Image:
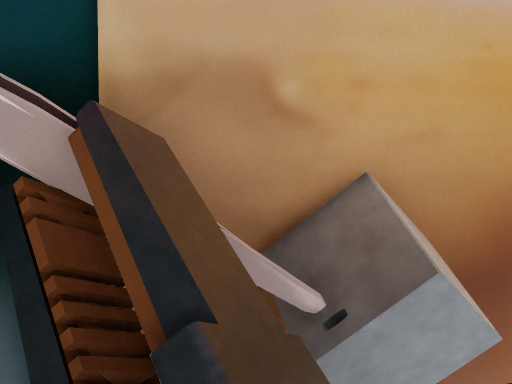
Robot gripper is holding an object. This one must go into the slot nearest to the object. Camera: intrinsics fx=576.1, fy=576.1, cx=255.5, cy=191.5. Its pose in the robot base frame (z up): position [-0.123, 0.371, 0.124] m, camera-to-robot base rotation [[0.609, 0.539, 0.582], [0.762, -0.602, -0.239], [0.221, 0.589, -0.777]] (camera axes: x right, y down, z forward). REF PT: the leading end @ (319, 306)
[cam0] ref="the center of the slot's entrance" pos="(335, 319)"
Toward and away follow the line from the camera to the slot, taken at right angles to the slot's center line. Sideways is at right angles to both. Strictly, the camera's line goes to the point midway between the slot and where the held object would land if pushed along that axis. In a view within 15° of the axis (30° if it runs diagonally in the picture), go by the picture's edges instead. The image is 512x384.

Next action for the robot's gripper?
Swing the object's rear end 4.1° up in the image and 4.5° away from the camera, pivoting on its leading end. Move the object 0.0031 m toward the camera. Then push it straight in.

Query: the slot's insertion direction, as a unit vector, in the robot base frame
[1.00, 0.00, 0.00]

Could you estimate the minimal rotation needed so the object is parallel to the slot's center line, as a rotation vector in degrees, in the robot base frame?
[0, -6, -2]

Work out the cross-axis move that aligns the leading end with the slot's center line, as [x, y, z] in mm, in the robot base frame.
[0.0, 1.1, 2.9]

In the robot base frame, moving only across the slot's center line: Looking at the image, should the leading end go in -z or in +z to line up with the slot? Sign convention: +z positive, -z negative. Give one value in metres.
0.0029
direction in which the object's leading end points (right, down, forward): [0.61, 0.46, 0.65]
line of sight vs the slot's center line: 40.5°
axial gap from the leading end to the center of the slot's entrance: 0.0037 m
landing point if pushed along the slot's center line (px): (327, 313)
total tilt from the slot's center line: 6.0°
